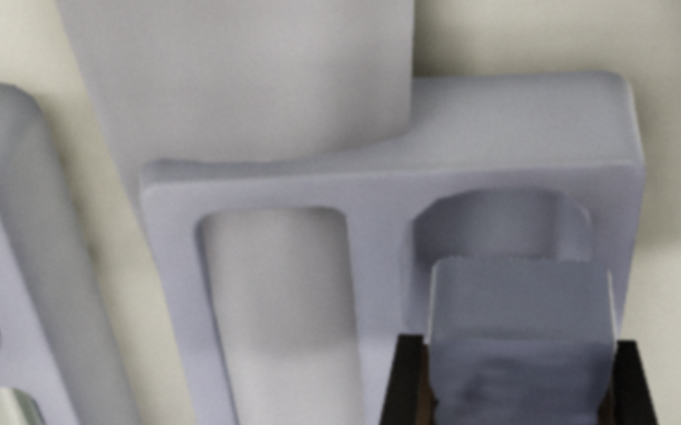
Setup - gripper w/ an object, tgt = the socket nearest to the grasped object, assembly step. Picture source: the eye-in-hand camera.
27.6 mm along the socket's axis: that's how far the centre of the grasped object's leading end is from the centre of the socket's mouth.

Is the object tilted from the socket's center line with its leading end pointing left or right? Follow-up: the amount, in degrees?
right, 8°

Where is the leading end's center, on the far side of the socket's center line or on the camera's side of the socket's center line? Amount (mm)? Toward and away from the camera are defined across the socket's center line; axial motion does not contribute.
camera's side, 16.7 mm

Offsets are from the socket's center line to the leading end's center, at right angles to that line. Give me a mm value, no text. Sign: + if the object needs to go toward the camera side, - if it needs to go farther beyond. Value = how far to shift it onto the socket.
-16.7

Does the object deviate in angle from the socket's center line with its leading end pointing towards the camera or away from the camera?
towards

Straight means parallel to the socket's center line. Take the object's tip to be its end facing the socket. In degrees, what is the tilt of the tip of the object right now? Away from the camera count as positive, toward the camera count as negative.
-5°

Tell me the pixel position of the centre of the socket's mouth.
(498, 276)

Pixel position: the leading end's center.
(516, 316)

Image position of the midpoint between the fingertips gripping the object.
(514, 399)

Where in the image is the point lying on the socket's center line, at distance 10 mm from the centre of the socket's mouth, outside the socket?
(505, 312)

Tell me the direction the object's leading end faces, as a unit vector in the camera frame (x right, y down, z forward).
[0.01, -0.74, 0.67]

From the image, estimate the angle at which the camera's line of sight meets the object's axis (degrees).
51°

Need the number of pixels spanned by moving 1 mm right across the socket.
5.1

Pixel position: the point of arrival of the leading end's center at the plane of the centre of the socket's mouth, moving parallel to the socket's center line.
(496, 210)

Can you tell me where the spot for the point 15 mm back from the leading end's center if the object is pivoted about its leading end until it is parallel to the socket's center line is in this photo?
(530, 384)
